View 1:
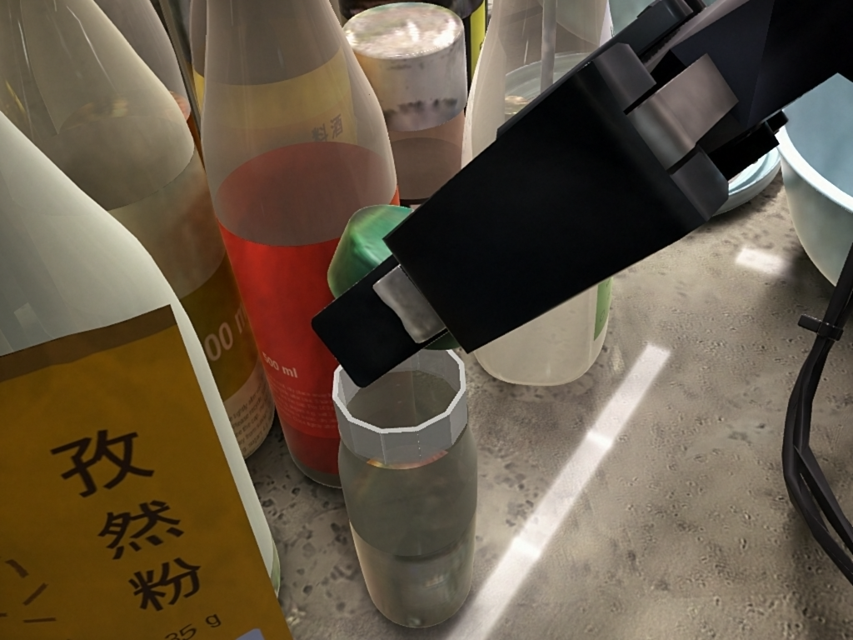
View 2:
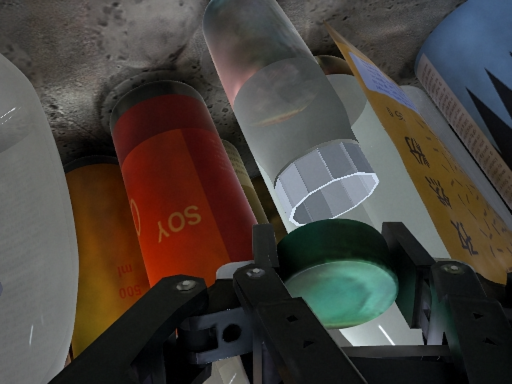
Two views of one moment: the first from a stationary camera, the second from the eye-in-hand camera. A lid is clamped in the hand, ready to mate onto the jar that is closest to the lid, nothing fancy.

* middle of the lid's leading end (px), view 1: [401, 300]
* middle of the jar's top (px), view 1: [399, 380]
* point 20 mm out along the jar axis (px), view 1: [391, 327]
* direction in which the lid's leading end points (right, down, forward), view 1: [-0.38, 0.77, 0.52]
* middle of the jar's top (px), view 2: [334, 200]
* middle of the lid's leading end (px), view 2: [328, 257]
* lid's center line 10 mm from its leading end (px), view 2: [332, 280]
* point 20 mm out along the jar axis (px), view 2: [358, 247]
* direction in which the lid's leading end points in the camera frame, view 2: [-0.03, -0.67, 0.74]
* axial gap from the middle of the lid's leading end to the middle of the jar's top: 19 mm
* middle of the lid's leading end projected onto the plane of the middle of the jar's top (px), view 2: [306, 212]
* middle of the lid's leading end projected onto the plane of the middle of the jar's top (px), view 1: [408, 350]
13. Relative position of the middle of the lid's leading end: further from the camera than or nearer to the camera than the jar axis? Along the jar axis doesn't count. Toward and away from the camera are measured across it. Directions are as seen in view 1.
further
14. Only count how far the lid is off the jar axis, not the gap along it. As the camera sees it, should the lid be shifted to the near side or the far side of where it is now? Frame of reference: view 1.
the near side
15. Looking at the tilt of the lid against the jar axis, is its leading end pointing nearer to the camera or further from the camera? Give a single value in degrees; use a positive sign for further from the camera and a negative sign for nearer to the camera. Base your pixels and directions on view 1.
-6
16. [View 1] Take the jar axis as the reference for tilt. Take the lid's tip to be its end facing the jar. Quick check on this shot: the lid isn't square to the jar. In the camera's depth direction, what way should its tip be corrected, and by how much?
Away from the camera, 6°
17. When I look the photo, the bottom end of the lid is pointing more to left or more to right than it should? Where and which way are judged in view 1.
left
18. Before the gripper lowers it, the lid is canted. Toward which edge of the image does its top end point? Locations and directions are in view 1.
Right
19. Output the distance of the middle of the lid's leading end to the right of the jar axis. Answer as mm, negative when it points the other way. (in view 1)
3
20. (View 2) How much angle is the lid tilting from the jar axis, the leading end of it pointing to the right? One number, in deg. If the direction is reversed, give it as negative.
11
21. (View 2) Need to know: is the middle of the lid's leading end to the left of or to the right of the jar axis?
left
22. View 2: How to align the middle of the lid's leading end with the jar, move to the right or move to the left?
right
